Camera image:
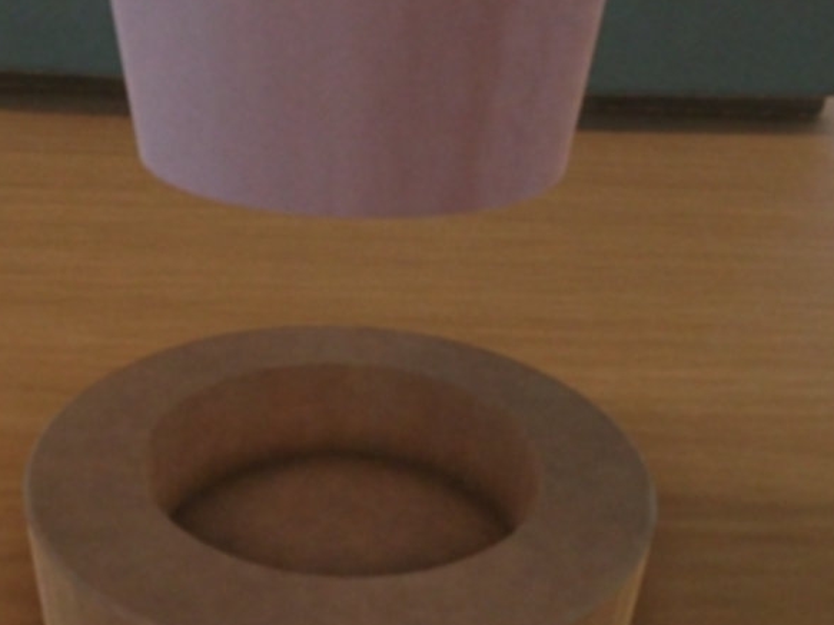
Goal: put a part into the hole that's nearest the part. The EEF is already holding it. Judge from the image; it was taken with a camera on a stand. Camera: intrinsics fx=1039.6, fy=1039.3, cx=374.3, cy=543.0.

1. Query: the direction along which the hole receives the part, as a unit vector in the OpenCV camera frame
[-0.05, 0.80, 0.59]
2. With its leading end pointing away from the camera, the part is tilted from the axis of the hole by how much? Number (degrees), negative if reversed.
-1
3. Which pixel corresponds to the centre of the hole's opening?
(344, 453)
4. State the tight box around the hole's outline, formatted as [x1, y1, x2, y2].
[141, 363, 542, 577]
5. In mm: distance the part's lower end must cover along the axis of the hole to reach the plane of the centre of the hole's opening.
34 mm
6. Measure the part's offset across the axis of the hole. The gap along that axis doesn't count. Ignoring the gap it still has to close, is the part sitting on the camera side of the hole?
No
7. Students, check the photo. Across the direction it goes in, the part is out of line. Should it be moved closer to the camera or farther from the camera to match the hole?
Closer
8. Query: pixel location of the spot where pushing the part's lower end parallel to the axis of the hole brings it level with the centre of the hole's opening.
(343, 435)
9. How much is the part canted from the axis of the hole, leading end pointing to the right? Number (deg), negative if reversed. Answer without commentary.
1
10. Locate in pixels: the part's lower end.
(354, 150)
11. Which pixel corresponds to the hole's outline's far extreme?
(347, 363)
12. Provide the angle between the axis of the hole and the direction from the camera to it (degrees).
58
